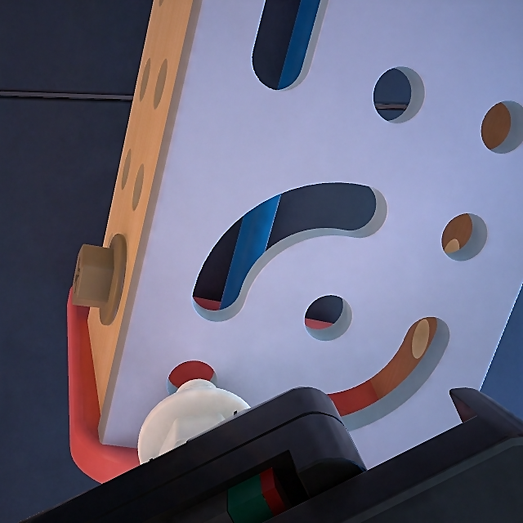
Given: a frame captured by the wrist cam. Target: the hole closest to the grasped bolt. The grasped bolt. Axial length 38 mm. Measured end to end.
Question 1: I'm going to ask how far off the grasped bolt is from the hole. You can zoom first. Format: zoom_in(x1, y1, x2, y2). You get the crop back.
zoom_in(110, 320, 230, 440)
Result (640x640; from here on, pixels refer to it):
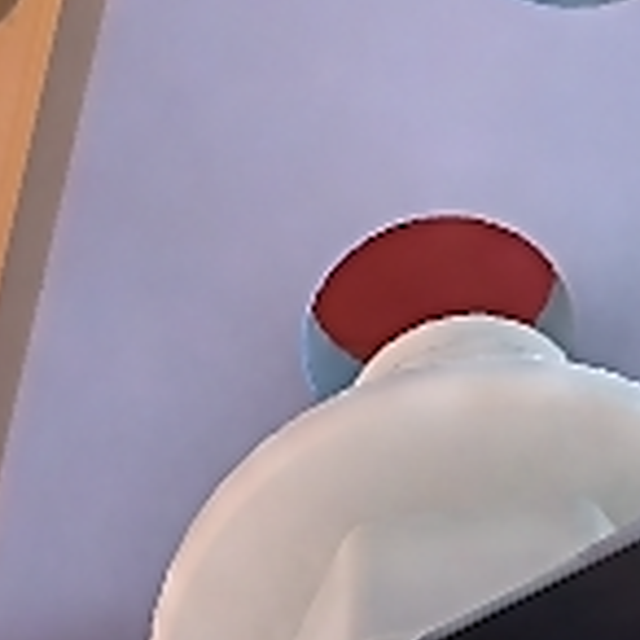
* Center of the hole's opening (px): (440, 338)
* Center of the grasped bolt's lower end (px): (467, 406)
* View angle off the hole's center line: 29.3 degrees
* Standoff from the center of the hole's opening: 0.20 cm
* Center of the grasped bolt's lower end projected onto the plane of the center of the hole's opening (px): (465, 389)
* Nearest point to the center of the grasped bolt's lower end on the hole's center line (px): (443, 355)
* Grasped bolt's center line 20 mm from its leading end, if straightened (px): (499, 606)

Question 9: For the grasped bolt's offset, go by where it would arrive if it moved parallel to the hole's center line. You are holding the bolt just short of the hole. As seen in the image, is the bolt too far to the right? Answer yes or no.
Yes

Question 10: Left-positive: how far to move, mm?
0.9 mm

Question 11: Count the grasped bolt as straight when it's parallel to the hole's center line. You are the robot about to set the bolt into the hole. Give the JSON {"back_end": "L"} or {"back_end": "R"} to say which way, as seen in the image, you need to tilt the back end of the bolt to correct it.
{"back_end": "R"}

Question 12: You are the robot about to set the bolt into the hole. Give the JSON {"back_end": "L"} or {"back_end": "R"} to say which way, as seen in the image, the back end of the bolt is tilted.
{"back_end": "L"}

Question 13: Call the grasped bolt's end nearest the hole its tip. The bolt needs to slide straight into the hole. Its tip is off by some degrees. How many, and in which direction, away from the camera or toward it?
2.7 degrees, away from the camera.

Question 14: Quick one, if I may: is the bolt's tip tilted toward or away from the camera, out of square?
Away

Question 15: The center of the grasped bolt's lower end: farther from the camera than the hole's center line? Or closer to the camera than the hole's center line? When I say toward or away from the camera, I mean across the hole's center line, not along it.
Farther

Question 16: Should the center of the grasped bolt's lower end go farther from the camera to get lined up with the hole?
No
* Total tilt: 3.2 degrees
